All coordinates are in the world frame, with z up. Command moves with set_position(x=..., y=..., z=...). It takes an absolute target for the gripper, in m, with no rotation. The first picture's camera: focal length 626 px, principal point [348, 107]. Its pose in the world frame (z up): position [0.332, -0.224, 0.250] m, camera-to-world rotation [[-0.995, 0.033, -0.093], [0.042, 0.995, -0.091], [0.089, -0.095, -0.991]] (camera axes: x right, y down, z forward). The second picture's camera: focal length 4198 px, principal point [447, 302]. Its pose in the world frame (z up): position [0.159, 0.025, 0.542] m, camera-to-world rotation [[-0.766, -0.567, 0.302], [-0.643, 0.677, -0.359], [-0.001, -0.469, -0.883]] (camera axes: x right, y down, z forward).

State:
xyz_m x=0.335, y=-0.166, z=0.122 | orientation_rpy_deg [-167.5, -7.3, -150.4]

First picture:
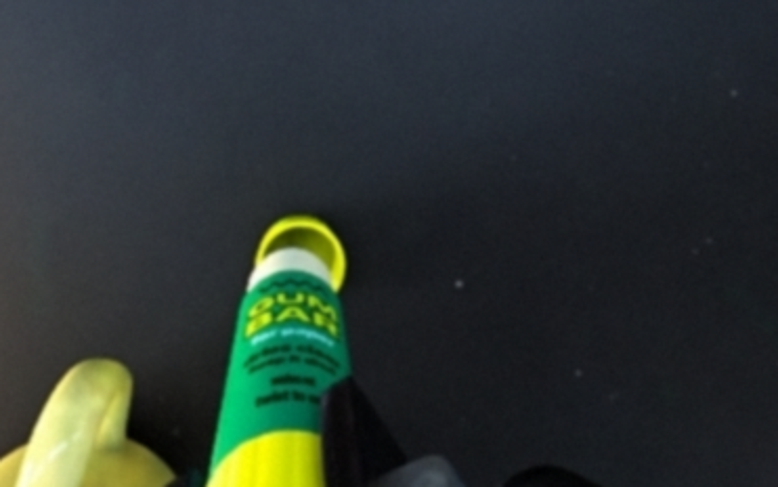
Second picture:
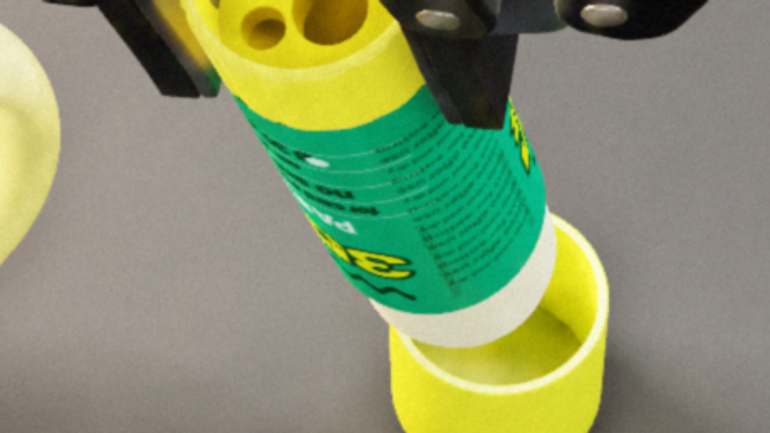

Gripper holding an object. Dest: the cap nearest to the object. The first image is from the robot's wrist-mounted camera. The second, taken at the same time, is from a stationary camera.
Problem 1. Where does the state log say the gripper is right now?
x=0.335, y=-0.166, z=0.122

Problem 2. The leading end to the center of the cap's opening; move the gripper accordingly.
set_position(x=0.332, y=-0.170, z=0.111)

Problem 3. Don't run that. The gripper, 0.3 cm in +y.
set_position(x=0.335, y=-0.163, z=0.122)
